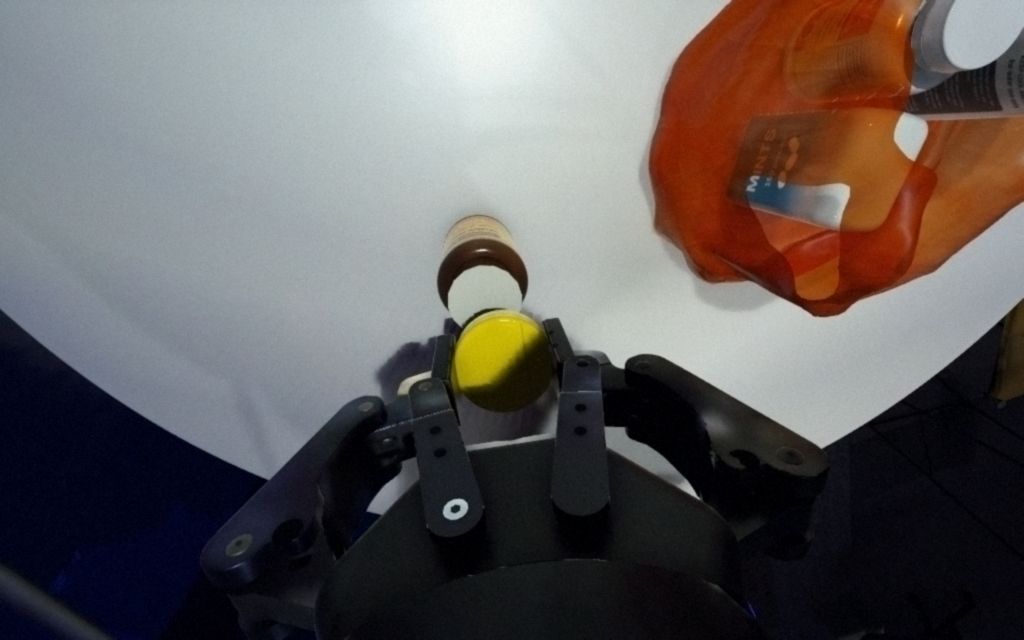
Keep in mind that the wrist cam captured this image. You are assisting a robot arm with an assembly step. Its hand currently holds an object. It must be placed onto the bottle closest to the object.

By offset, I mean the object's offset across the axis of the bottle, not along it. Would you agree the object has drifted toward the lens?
No
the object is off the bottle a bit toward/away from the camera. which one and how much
away, 11.5 mm
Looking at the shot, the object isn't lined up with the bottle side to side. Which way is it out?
Right
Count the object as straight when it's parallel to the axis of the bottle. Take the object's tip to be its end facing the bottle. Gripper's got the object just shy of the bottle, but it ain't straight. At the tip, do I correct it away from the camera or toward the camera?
Toward
